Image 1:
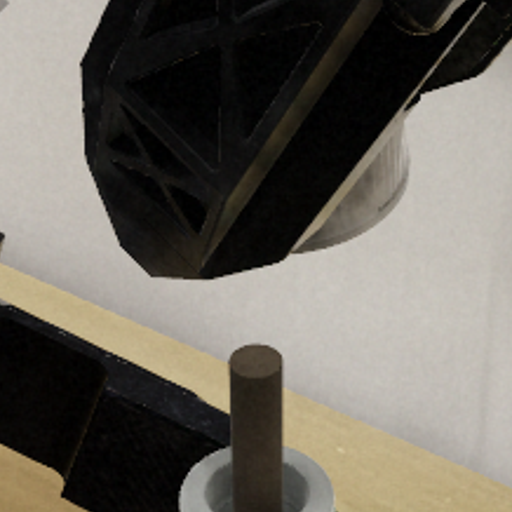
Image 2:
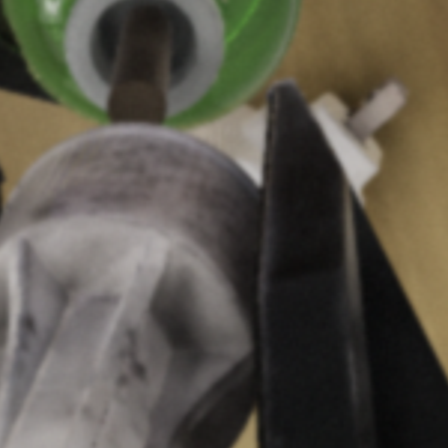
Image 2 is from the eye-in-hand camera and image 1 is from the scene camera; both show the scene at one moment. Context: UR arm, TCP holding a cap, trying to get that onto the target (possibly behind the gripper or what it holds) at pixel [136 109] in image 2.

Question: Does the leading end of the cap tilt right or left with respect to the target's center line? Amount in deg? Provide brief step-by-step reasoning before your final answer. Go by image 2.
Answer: Leading end at (141, 261)
20 mm back along its center line: (97, 379)
If it were straight, that would be at (132, 373)
The difference has a component of 34.7 px left
At about 12.24 px/mm, that's 34.7 / 12.24 = 2.8 mm
Its back end leans asin(2.8 / 20) = 8° that way, so its leading end points right
=> right, 8°
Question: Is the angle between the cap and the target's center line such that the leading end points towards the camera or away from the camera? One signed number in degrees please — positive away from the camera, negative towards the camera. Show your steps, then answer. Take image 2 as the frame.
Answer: If it were straight, the cap would be seen about 26° from end-on
It's seen about 29° from end-on
Its back end leans 29 - 26 = 3° away from the camera, so its leading end points towards the camera
=> -3
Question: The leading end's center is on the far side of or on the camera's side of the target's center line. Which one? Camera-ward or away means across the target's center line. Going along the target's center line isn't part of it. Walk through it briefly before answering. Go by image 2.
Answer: Image 2: leading end at (141, 261), target at (136, 109)
Image 1: leading end at (288, 174), target at (256, 359)
Let g be the gap along the axis, d the offset away from image 2's camera, and s the offset to the right in image 2
s ≈ 2.0 mm
In image 2 it looks 14.1 mm out along the axis: 0.34 g + 0.94 d - 0.02 s = 14.1
In image 1 it looks 21.2 mm out along the axis: 0.78 g - 0.53 d + 0.33 s = 21.2
Solving: g = 29.3 mm, d = 4.4 mm
=> far side
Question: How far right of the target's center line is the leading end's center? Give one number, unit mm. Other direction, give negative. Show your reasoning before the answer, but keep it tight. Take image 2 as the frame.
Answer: Leading end at (141, 261), target at (136, 109)
Gap along the axis ≈ 29.2 mm
Pushed straight on, it lands at (150, 146)
Its miss has a component of 17.1 px right
Scale that way ≈ 8.64 px/mm
Offset = 17.1 / 8.64 = 2.0 mm
=> 2.0
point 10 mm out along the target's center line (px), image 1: (255, 296)
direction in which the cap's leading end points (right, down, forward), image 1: [0.08, 0.71, 0.70]
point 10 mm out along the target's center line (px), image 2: (133, 141)
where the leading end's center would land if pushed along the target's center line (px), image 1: (287, 371)
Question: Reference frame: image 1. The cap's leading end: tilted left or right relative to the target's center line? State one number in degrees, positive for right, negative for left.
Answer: 5
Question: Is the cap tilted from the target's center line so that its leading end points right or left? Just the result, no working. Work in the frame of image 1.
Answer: right
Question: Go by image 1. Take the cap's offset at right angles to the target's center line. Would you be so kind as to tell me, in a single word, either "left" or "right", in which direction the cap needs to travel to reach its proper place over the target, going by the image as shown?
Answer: left
